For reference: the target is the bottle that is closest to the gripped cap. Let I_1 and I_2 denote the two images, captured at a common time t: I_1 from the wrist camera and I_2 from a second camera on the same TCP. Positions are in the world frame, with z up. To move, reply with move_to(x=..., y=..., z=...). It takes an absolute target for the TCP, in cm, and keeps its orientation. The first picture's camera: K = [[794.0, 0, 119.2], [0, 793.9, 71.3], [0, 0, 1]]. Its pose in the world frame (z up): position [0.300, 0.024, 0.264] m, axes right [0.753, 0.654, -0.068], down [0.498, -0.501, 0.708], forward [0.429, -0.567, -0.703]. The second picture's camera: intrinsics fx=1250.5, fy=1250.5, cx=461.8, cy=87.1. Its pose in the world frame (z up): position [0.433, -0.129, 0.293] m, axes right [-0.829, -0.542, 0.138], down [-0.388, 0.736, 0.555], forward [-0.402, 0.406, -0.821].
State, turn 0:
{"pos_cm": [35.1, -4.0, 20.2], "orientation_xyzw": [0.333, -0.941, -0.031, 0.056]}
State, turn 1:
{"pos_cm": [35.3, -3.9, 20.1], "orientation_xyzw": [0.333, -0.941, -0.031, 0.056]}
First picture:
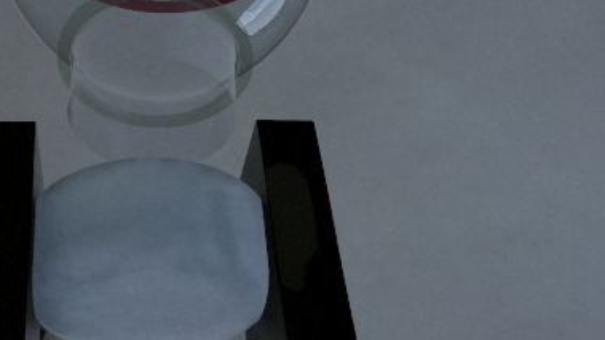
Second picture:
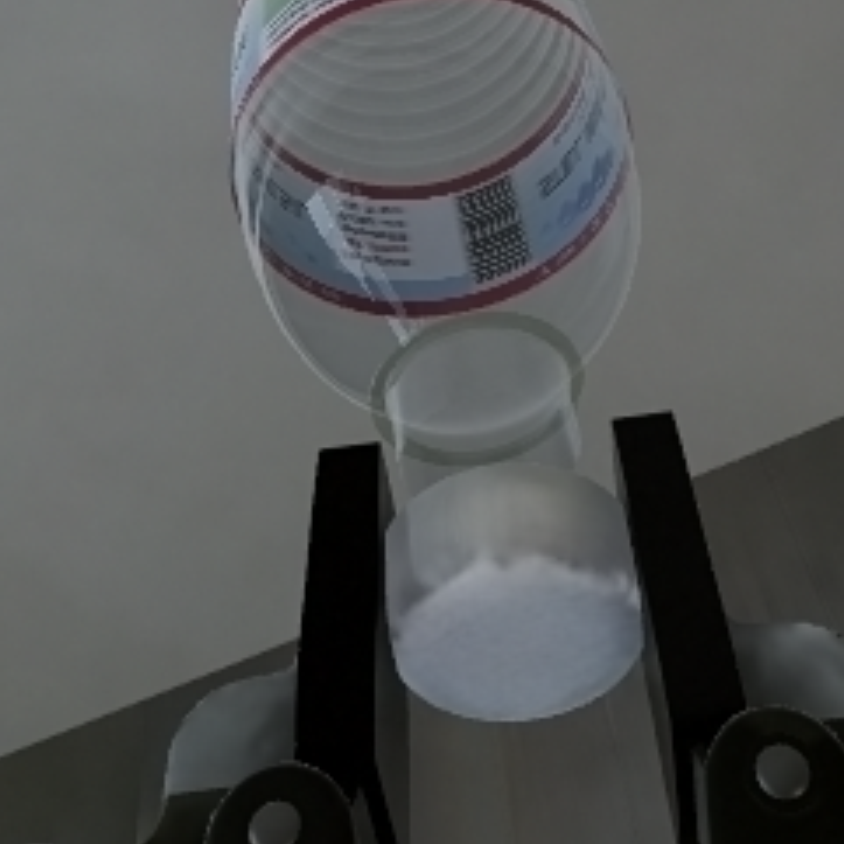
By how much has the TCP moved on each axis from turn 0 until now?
[0.2, 0.1, -0.1]
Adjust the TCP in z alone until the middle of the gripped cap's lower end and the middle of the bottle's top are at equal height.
move_to(x=35.3, y=-3.9, z=18.6)
